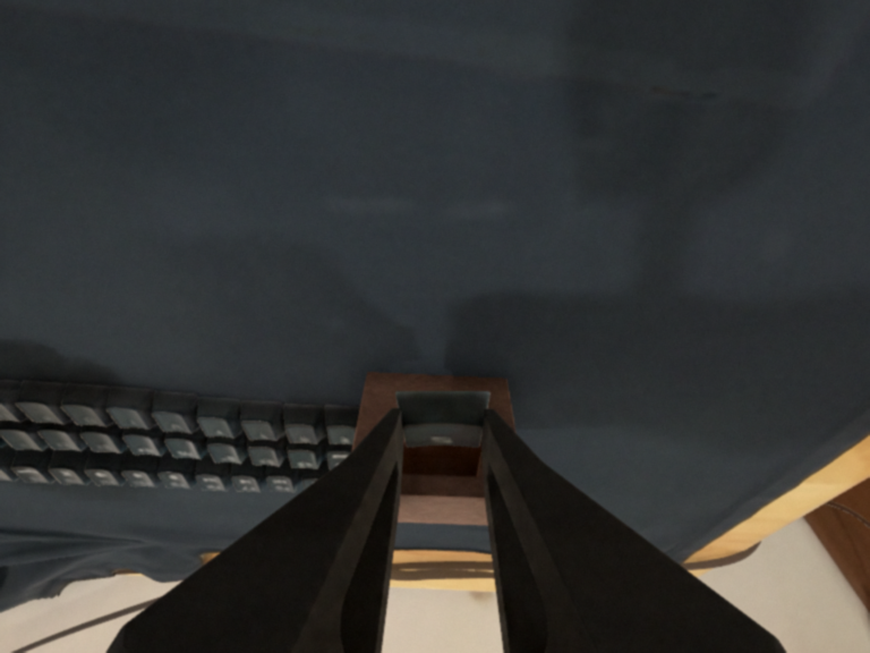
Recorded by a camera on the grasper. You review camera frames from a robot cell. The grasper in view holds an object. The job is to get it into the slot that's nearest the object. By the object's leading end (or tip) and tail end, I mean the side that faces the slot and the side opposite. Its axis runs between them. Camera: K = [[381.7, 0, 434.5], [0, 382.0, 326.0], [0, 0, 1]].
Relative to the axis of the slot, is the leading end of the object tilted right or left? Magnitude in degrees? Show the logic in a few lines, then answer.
Leading end at (442, 434)
10 mm back along its center line: (442, 417)
If it were straight, that would be at (444, 415)
The difference has a component of 2.0 px left
At about 3.36 px/mm, that's 2.0 / 3.36 = 0.6 mm
Its tail end leans asin(0.6 / 10) = 3° that way, so its leading end points right
=> right, 3°

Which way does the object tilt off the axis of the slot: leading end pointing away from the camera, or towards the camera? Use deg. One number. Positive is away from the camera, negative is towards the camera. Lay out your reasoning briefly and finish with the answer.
Leading end at (442, 434)
10 mm back along its center line: (442, 417)
If it were straight, that would be at (444, 415)
The difference has a component of 2.5 px towards the camera
At about 2.8 px/mm, that's 2.5 / 2.8 = 0.9 mm
Its tail end leans asin(0.9 / 10) = 5° that way, so its leading end points away from the camera
=> +5

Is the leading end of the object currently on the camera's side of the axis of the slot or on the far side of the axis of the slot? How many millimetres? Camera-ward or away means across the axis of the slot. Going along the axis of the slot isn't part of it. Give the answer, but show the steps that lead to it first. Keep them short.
Leading end at (442, 434), slot at (440, 457)
Gap along the axis ≈ 13.0 mm
Pushed straight in, it lands at (440, 456)
Its miss has a component of 1.3 px away from the camera
Scale that way ≈ 2.7 px/mm
Offset = 1.3 / 2.7 = 0.5 mm
=> far side, 0.5 mm

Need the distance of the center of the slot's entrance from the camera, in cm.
13.6 cm

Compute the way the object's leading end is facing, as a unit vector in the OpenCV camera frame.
[0.01, 0.70, 0.72]

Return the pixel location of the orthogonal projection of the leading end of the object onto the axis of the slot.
(442, 436)
